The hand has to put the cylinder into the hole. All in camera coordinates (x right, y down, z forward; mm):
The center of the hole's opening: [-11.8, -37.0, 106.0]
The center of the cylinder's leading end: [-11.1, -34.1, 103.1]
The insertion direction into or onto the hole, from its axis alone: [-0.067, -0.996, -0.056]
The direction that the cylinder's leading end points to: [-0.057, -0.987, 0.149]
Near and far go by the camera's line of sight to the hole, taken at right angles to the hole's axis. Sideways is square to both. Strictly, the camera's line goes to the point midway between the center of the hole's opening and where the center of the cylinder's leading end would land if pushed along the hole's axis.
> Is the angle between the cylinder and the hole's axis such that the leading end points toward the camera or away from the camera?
away
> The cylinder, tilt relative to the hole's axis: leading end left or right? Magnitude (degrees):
right, 2°
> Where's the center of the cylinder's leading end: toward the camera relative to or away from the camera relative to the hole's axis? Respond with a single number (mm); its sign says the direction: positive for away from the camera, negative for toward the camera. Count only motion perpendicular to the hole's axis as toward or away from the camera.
-3.1
